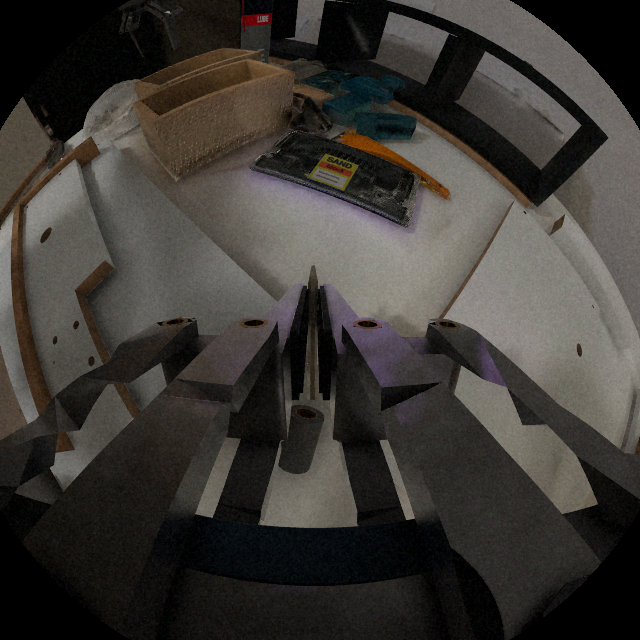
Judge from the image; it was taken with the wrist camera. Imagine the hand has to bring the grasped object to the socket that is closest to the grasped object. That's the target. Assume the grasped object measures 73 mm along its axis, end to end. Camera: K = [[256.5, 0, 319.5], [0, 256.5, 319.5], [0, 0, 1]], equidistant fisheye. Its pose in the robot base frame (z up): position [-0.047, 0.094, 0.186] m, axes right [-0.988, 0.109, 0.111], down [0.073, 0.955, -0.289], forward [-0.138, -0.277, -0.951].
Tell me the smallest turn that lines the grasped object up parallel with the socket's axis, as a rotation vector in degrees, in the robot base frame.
[-1, -5, -12]

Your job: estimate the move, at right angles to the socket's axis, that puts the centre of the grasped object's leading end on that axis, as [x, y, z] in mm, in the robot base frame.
[1.0, -0.7, -0.7]

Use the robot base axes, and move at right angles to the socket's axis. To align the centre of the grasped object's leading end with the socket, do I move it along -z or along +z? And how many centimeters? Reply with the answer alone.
0.07 cm -z

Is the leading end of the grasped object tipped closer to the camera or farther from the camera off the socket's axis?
farther

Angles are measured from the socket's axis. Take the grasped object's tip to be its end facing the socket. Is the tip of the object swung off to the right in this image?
Yes.

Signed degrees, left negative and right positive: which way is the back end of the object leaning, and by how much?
-12.9°

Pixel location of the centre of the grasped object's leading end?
[312, 398]

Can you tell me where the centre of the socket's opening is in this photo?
[306, 413]

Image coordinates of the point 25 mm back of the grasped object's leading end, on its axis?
[312, 355]

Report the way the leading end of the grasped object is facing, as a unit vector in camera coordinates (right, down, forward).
[-0.01, 0.99, 0.11]

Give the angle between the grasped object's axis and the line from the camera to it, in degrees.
66.0

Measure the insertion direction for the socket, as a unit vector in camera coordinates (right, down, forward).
[-0.23, 0.97, 0.09]

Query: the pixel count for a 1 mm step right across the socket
1.7

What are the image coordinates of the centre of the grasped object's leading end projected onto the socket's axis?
[310, 397]

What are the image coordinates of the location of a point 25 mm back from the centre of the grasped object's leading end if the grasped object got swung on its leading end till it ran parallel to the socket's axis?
[322, 356]

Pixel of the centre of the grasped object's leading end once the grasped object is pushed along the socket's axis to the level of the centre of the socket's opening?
[308, 414]

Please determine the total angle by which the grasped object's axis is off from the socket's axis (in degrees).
13.0
